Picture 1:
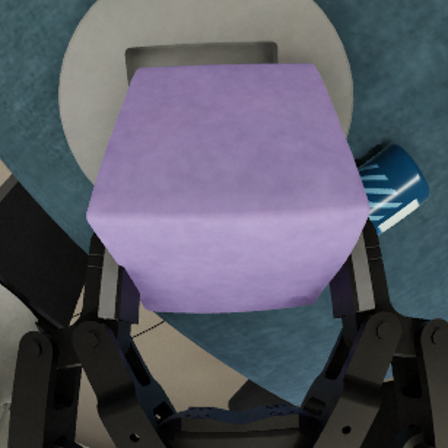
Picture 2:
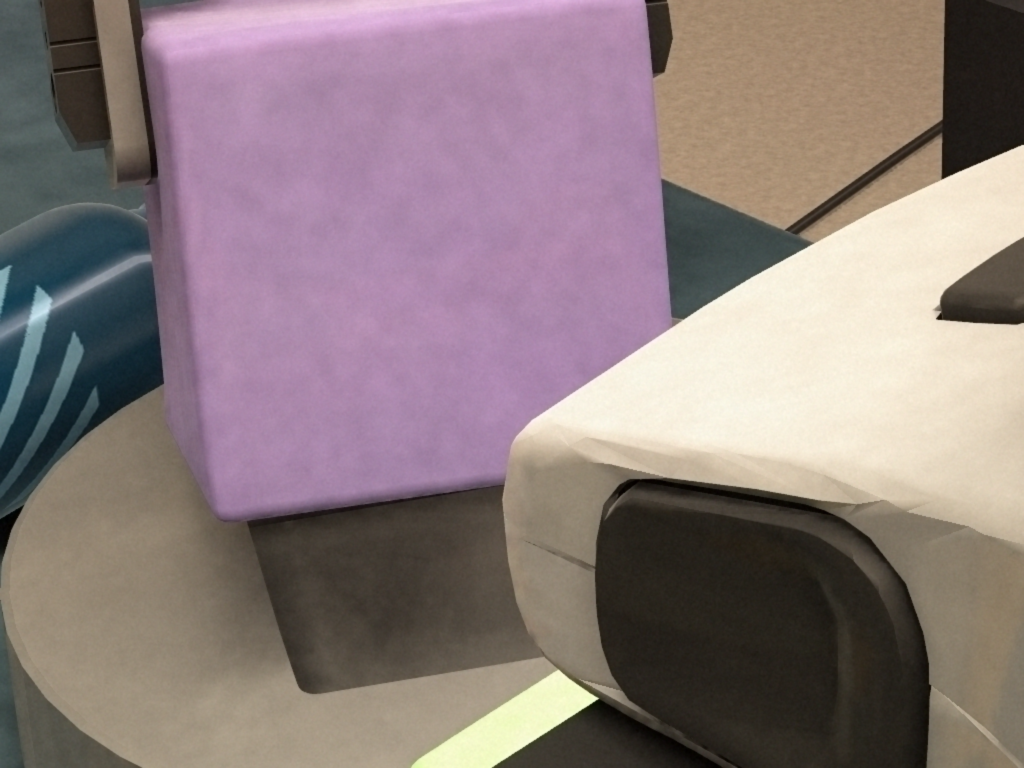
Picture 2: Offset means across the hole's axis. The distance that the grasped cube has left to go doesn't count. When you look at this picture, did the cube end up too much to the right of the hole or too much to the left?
left
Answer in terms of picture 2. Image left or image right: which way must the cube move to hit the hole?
Image right
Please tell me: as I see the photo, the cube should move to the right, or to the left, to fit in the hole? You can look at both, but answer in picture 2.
To the right
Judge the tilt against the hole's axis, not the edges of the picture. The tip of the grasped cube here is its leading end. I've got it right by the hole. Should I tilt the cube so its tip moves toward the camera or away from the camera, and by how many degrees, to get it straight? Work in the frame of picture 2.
Tip away from the camera, 18°
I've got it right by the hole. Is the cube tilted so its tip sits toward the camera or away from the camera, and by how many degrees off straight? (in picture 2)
Tip toward the camera, 18°
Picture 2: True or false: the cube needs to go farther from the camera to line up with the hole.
True
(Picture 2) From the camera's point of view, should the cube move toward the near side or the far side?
Toward the far side.
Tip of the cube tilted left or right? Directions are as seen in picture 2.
Right
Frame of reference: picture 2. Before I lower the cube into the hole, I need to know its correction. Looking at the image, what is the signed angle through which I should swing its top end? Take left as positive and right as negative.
-2°
